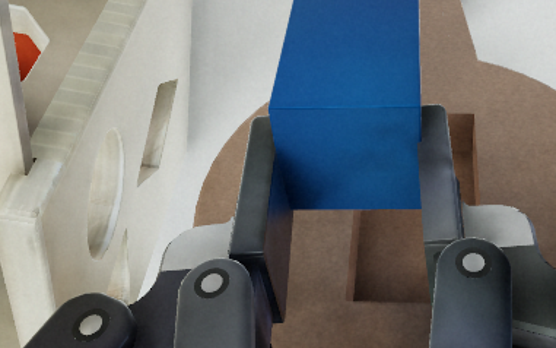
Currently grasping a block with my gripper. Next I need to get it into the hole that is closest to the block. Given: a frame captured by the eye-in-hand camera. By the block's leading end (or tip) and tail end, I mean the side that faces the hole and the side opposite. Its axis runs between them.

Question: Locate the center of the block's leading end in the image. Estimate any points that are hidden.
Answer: [361, 117]

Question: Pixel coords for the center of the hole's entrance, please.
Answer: [417, 196]

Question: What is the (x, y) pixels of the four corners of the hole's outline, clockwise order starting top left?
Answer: [363, 112], [474, 113], [487, 304], [345, 301]

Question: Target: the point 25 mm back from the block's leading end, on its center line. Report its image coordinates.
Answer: [354, 34]

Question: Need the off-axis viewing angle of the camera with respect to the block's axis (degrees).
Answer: 48.0 degrees

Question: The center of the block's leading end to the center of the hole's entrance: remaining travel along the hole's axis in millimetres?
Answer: 28 mm

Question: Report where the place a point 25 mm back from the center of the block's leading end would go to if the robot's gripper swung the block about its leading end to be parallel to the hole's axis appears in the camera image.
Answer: [354, 37]

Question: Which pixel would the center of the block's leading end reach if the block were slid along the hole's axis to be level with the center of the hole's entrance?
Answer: [368, 192]

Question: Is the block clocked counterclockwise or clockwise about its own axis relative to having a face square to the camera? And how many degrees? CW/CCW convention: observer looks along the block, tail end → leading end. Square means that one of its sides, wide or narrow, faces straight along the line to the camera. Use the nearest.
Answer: clockwise, 6.3 degrees

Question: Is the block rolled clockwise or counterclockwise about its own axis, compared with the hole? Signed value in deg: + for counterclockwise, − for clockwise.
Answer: 1.2

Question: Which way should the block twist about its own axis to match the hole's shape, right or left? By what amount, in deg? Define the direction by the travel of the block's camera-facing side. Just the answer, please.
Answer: left, 1.2 degrees

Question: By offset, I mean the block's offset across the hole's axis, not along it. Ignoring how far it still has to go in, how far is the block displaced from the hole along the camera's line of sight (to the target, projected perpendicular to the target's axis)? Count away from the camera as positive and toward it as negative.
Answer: +2 mm

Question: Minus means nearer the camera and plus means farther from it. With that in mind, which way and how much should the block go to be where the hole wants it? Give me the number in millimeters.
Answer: -2 mm

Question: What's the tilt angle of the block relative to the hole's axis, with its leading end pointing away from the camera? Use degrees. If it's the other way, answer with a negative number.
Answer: -2.8

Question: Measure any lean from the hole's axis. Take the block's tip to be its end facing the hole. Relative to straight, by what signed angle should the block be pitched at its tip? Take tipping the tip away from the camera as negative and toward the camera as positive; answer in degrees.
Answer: -2.8°
